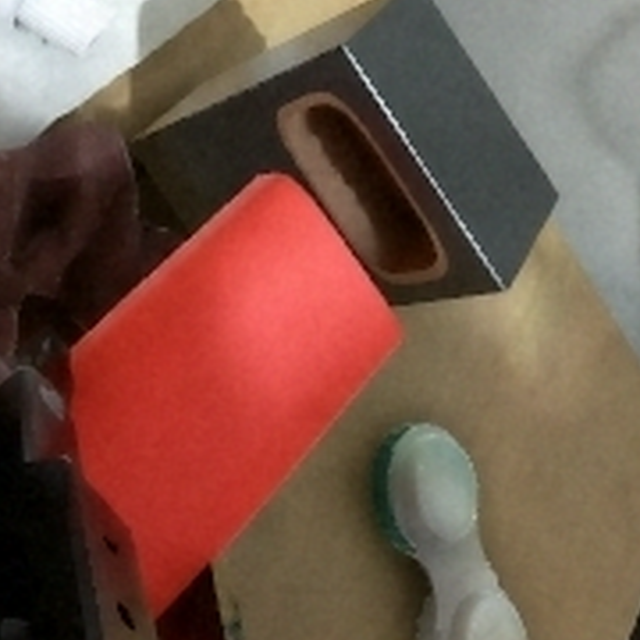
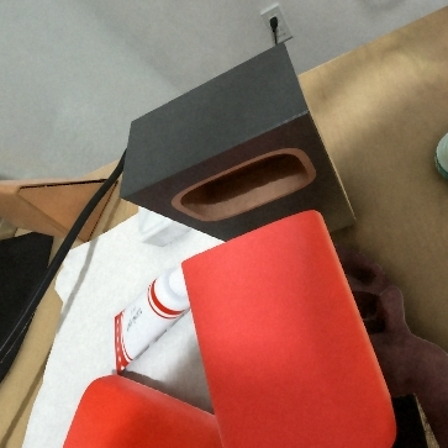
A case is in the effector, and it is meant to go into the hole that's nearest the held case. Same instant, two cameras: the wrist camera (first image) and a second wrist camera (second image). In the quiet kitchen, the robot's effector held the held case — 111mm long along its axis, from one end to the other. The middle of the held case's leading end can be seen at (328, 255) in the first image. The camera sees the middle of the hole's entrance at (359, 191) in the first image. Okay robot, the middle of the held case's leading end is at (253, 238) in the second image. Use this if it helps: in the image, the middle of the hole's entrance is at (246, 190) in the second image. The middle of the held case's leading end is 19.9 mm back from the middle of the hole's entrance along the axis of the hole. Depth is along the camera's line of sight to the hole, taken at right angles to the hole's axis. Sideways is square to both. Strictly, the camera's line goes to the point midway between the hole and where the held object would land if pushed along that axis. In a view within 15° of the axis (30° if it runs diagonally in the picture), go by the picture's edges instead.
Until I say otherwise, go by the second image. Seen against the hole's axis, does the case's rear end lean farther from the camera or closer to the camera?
Farther
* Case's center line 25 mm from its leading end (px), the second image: (280, 328)
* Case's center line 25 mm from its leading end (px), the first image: (238, 350)
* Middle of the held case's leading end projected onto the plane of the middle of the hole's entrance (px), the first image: (377, 195)
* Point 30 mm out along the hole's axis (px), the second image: (258, 277)
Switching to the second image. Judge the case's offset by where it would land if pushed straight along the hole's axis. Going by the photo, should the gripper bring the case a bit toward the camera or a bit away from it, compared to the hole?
A bit away from the camera, 4.4 mm.
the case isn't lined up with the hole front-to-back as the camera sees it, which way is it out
forward, toward the camera
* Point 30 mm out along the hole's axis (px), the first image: (282, 284)
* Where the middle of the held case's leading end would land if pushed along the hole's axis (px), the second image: (245, 182)
